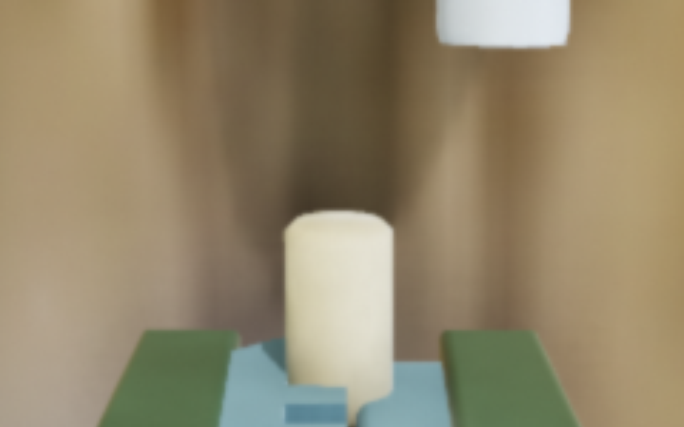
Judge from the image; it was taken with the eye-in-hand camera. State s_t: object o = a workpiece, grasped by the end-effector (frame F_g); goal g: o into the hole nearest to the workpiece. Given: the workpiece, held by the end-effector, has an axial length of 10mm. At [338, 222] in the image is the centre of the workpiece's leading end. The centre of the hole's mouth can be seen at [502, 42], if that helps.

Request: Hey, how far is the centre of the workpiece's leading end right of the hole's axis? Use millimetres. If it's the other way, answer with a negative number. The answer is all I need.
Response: -5

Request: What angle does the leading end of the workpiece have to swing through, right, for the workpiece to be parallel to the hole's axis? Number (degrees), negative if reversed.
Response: 0

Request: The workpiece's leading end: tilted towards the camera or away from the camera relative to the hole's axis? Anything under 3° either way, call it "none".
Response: Towards

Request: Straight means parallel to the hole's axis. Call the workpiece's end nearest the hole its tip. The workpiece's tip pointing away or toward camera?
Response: toward

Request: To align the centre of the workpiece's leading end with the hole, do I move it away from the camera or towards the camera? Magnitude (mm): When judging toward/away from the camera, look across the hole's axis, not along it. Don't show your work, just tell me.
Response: Away, 2 mm
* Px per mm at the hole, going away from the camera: 2.2
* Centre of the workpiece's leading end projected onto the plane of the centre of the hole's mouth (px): [338, 44]
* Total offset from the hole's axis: 6 mm
